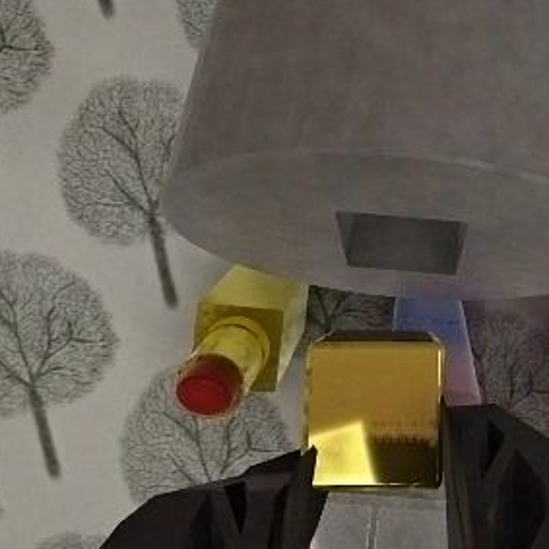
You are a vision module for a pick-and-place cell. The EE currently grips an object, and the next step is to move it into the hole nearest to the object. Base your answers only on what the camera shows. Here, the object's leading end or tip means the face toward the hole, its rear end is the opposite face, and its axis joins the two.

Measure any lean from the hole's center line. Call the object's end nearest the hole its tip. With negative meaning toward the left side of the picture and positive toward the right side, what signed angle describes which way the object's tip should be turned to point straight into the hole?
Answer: +4.3°
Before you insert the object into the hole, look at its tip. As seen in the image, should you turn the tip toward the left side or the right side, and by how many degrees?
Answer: The right side, 4.3 degrees
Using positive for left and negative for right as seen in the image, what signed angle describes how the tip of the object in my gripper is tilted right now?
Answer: 4.3°
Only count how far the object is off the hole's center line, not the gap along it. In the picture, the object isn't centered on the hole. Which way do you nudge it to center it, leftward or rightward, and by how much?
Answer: Rightward, 2.2 mm
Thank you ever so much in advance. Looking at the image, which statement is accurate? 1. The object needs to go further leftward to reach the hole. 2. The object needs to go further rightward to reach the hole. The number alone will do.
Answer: 2
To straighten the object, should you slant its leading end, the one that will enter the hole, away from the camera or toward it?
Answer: away
